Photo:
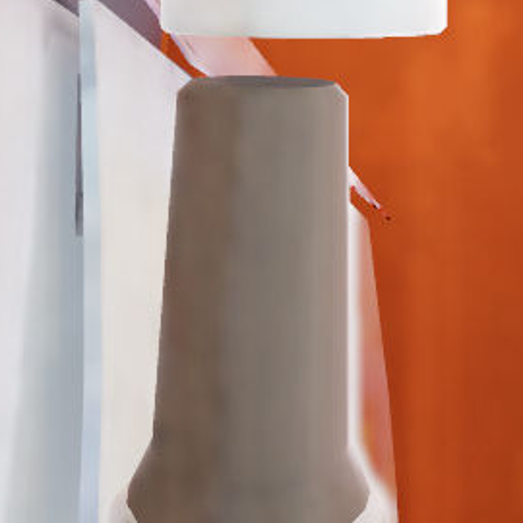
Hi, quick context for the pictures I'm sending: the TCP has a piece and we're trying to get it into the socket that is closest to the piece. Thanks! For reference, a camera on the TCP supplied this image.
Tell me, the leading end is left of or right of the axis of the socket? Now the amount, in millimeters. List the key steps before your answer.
Leading end at [263, 81], socket at [304, 29]
Gap along the axis ≈ 2.3 mm
Pushed straight in, it lands at [263, 33]
Its miss has a component of 40.9 px left
Scale that way ≈ 19.73 px/mm
Offset = 40.9 / 19.73 = 2.1 mm
=> 2.1 mm left

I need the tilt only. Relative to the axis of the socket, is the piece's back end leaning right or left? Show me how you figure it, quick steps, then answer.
Leading end at [263, 81]
10 mm back along its center line: [256, 295]
If it were straight, that would be at [262, 294]
The difference has a component of 6.6 px left
At about 21.2 px/mm, that's 6.6 / 21.2 = 0.3 mm
Its back end leans asin(0.3 / 10) = 2° that way, so its leading end points right
=> left

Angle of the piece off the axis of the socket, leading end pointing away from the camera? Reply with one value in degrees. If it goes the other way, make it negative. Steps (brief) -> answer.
Leading end at [263, 81]
10 mm back along its center line: [256, 295]
If it were straight, that would be at [262, 294]
The difference has a component of 0.2 px closer to the camera
At about 6.31 px/mm, that's 0.2 / 6.31 = 0.0 mm
Its back end leans asin(0.0 / 10) = 0° that way
=> 0

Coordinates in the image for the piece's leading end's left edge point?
[176, 79]

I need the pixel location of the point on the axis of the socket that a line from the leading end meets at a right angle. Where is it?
[304, 73]
